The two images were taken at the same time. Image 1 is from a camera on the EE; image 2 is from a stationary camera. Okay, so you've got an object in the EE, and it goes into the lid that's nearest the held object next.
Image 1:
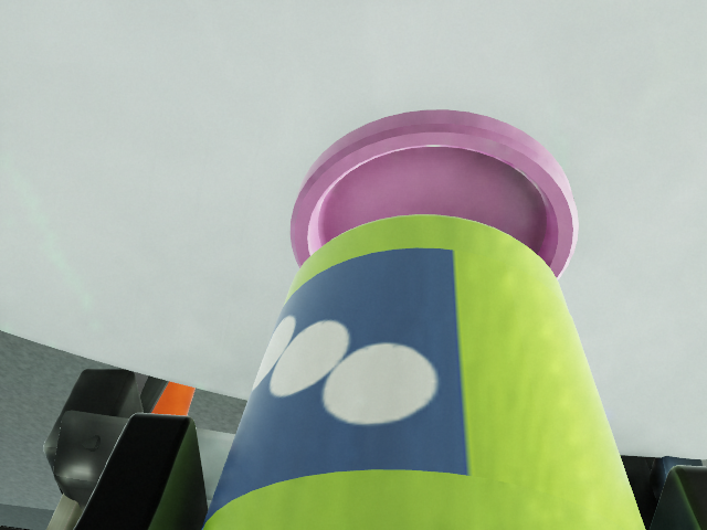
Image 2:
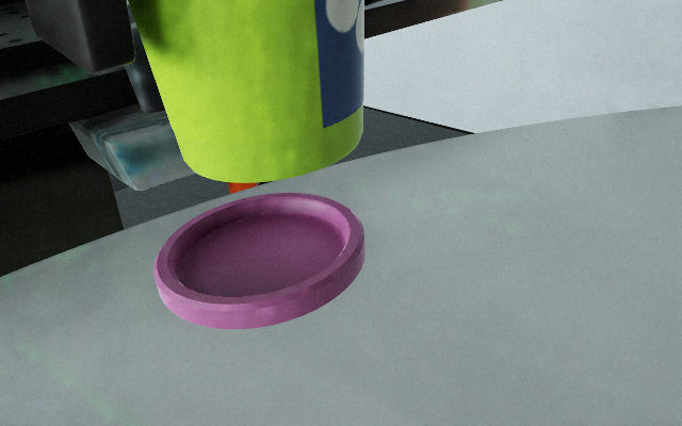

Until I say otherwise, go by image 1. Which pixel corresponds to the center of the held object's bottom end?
(421,311)
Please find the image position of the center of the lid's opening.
(429,246)
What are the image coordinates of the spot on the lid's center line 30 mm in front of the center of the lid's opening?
(422,382)
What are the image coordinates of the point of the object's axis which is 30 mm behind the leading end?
(408,517)
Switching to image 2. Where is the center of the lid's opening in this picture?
(259,240)
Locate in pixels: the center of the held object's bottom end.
(275,144)
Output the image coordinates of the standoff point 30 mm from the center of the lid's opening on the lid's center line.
(238,117)
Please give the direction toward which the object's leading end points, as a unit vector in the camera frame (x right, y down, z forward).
[0.09, 0.88, 0.47]
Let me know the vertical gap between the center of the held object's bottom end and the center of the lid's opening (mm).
26 mm
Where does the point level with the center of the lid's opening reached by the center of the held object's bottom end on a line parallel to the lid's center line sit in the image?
(291,253)
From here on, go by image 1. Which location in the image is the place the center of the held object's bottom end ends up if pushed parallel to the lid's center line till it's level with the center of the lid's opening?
(428,199)
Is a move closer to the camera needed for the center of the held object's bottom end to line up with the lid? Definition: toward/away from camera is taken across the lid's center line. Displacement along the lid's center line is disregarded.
no
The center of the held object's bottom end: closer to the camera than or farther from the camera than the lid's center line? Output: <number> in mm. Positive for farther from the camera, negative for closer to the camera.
-10
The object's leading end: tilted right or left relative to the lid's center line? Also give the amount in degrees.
0 deg
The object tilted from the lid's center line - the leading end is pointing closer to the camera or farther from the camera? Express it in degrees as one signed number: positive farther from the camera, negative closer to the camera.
0
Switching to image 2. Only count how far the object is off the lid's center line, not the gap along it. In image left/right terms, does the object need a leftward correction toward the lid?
Yes
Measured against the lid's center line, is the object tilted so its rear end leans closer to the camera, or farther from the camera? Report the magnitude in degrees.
0 deg
